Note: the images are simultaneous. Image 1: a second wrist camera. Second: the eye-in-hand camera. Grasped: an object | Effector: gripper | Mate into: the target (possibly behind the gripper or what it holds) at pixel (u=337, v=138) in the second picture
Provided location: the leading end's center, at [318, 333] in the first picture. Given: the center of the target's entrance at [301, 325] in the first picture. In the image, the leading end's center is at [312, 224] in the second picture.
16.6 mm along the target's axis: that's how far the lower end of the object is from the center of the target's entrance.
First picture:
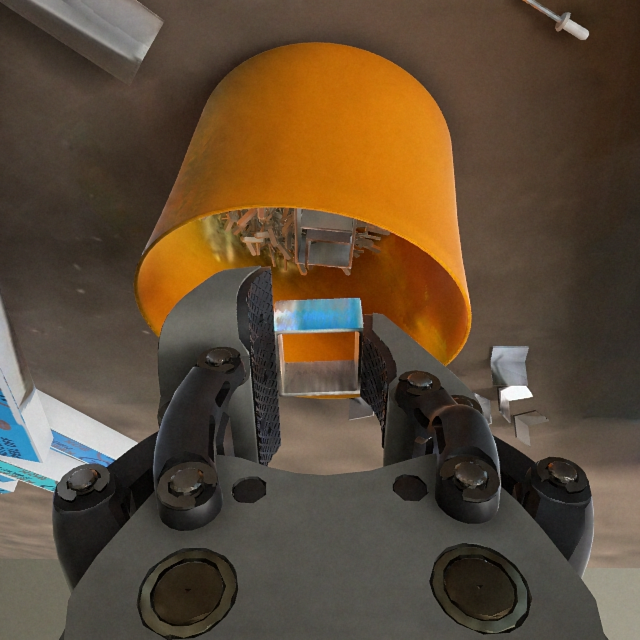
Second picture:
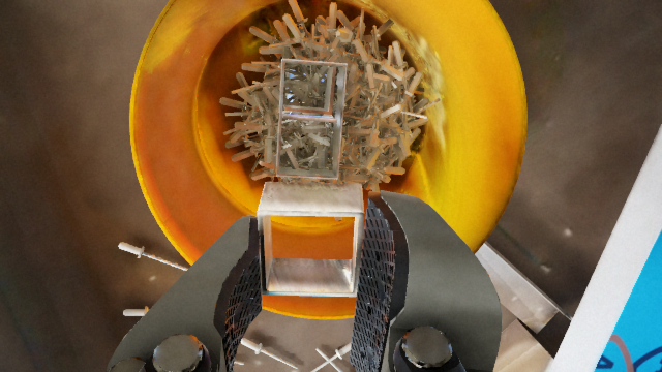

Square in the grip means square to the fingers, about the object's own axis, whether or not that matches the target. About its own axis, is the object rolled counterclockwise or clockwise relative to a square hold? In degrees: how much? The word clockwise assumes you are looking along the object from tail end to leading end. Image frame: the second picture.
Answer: counterclockwise, 1°
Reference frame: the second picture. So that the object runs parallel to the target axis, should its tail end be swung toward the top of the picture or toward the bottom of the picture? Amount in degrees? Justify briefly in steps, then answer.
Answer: Leading end at [312, 224]
10 mm back along its center line: [311, 246]
If it were straight, that would be at [315, 236]
The difference has a component of 11.0 px toward the bottom of the picture
At about 3.76 px/mm, that's 11.0 / 3.76 = 2.9 mm
Its tail end leans asin(2.9 / 10) = 17° that way, so its leading end points toward the top of the picture
So: up, 17°
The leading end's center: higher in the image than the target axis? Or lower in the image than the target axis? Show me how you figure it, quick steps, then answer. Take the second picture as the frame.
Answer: Leading end at [312, 224], target at [337, 138]
Gap along the axis ≈ 16.6 mm
Pushed straight in, it lands at [308, 208]
Its miss has a component of 69.8 px toward the bottom of the picture
Scale that way ≈ 3.26 px/mm
Offset = 69.8 / 3.26 = 21.4 mm
So: lower
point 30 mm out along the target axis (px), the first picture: [290, 401]
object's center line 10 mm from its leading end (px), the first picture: [319, 355]
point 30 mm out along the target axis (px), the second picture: [353, 153]
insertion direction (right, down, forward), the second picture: [-0.11, -0.22, 0.97]
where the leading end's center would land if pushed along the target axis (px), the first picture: [323, 290]
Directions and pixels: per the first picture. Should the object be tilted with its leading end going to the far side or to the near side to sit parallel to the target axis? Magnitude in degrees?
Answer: near side, 18°
